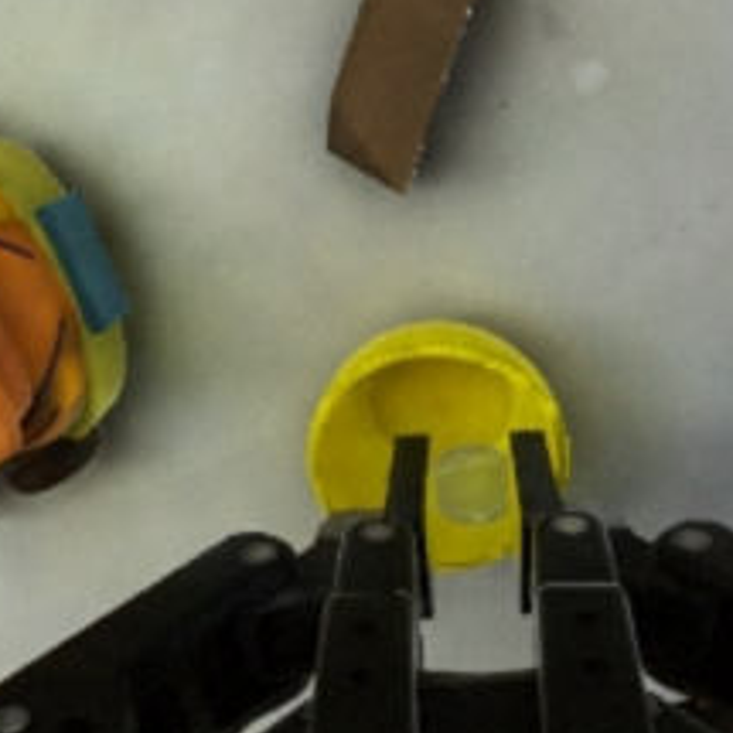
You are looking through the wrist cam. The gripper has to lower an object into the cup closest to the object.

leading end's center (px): [473, 478]
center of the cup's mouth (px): [437, 468]
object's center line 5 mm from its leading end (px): [474, 492]
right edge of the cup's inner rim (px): [559, 469]
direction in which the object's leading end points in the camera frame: [-0.07, -0.44, 0.89]
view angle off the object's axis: 36°
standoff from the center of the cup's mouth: 3.6 mm
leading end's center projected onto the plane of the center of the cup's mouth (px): [473, 470]
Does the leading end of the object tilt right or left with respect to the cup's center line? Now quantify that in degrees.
1° left
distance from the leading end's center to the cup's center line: 7.8 mm
